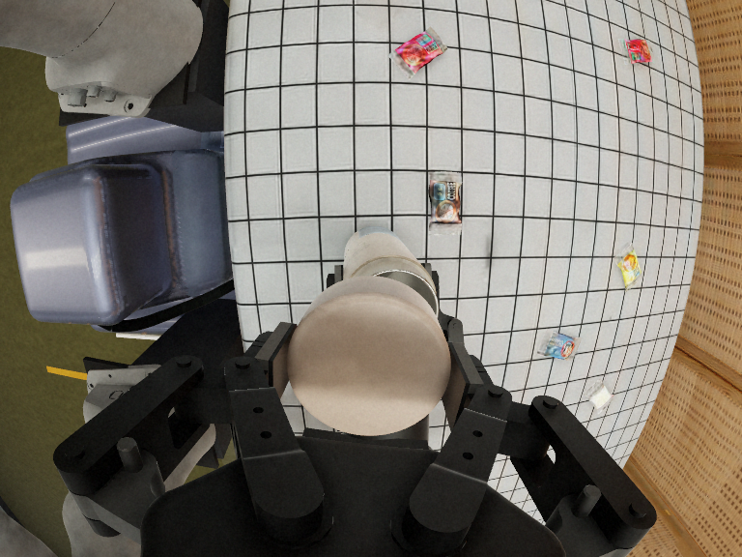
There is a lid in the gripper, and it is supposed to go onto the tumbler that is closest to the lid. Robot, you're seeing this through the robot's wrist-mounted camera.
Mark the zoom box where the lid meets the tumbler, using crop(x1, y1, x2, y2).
crop(220, 150, 510, 440)
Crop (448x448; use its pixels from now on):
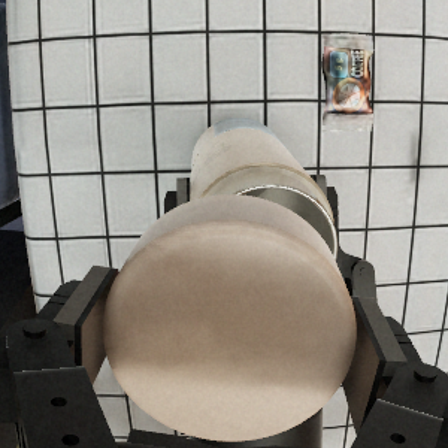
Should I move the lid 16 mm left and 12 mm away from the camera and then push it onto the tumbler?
Not yet. That move goes the wrong way. Tilt the lid's tail end 5 degrees right and 3 degrees away from the camera, pivoting on its leading end. Shift the lid 16 mm right and 12 mm away from the camera. Then push it straight on.
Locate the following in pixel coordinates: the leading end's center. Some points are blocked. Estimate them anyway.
[231, 301]
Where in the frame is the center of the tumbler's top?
[268, 253]
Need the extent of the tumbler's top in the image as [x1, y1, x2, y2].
[196, 183, 338, 316]
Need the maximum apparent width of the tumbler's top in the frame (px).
143 px
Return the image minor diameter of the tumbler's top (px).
131 px
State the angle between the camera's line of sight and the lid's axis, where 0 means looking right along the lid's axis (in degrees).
26 degrees
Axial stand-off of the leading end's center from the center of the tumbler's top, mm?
56 mm
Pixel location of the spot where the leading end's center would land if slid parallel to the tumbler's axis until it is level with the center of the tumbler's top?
[222, 235]
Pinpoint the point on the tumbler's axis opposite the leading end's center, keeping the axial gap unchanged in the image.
[292, 322]
